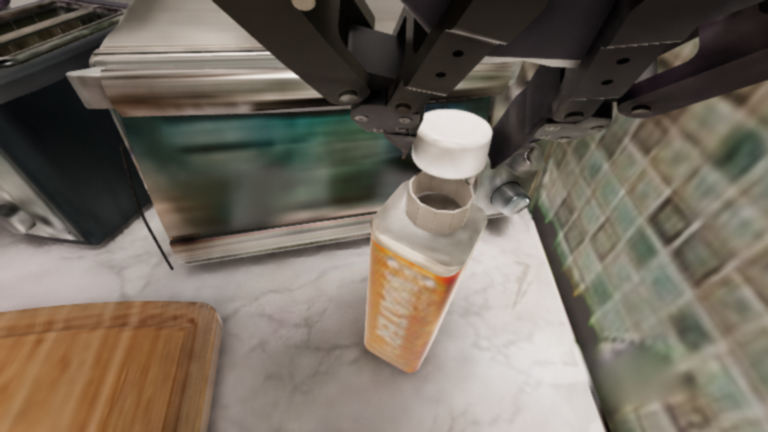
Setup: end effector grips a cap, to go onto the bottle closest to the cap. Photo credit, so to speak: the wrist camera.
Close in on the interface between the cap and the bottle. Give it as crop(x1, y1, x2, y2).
crop(380, 110, 510, 240)
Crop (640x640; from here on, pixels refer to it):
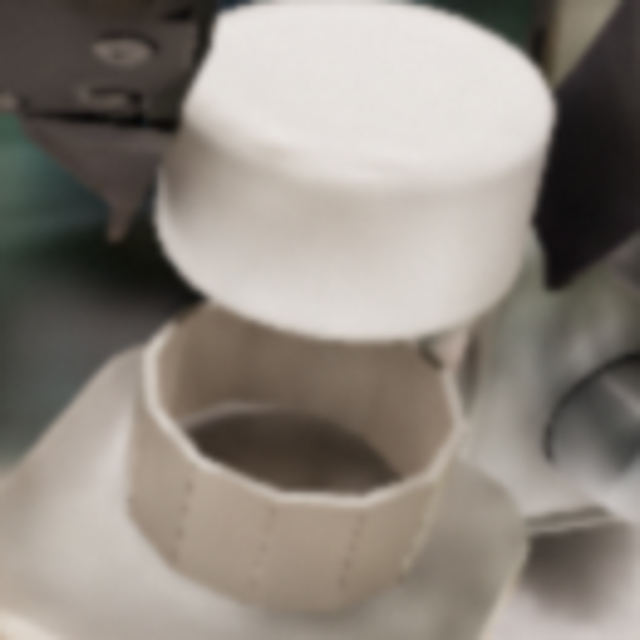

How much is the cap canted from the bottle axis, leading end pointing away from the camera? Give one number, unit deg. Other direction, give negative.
-2.5

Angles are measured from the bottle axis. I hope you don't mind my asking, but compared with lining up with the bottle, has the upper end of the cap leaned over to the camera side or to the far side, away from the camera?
Far side

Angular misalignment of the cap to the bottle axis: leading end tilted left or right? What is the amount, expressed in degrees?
right, 3.6°

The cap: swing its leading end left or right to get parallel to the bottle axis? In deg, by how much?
left, 3.6°

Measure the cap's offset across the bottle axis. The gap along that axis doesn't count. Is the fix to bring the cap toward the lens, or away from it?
Toward the lens, 17.7 mm.

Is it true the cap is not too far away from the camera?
No

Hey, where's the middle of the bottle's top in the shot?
(303, 391)

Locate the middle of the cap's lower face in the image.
(335, 238)

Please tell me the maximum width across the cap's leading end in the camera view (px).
366 px

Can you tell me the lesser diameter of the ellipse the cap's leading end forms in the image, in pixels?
197 px

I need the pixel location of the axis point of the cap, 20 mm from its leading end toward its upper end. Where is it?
(364, 81)

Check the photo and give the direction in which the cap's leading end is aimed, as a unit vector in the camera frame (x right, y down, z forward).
[-0.03, 0.74, 0.68]

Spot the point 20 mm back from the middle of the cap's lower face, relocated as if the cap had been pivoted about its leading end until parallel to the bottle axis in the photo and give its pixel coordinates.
(375, 87)

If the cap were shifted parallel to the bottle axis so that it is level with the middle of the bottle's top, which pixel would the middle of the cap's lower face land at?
(319, 297)
